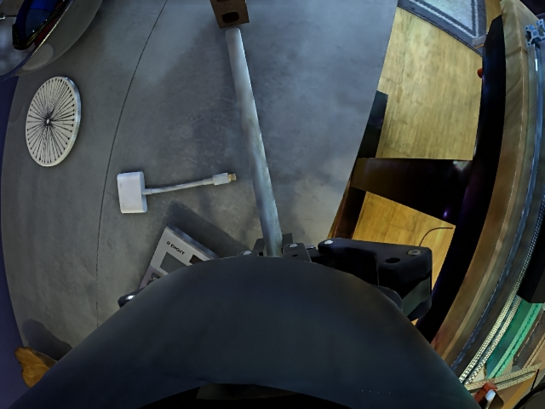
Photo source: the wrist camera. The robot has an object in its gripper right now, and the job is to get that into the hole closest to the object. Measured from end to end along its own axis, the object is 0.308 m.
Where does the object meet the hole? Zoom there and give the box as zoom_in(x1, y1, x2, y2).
zoom_in(170, 0, 270, 100)
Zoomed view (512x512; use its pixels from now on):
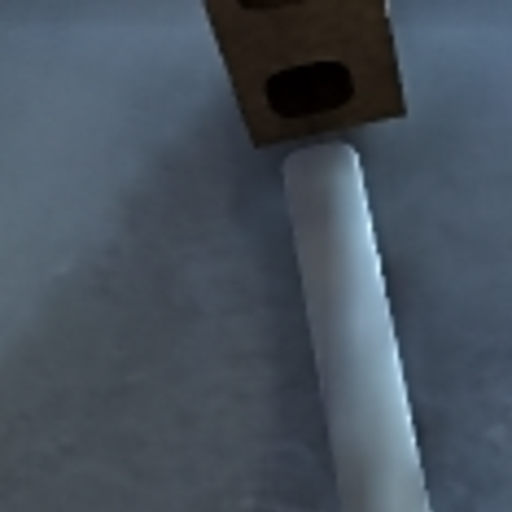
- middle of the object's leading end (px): (319, 158)
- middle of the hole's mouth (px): (309, 90)
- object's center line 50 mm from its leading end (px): (375, 445)
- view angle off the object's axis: 53 degrees
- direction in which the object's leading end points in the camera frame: [-0.20, -0.98, -0.06]
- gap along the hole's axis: 10.2 mm
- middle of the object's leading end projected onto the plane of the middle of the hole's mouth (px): (311, 113)

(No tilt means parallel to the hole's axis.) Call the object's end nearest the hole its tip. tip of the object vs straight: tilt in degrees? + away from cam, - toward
-6°

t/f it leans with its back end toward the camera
false

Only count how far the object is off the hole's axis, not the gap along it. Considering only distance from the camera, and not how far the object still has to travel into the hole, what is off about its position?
It is too far from the camera

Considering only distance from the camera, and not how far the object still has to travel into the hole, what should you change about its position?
Move it closer to the camera

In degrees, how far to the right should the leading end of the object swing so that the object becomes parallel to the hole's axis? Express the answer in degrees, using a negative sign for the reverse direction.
1
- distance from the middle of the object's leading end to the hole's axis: 5.3 mm
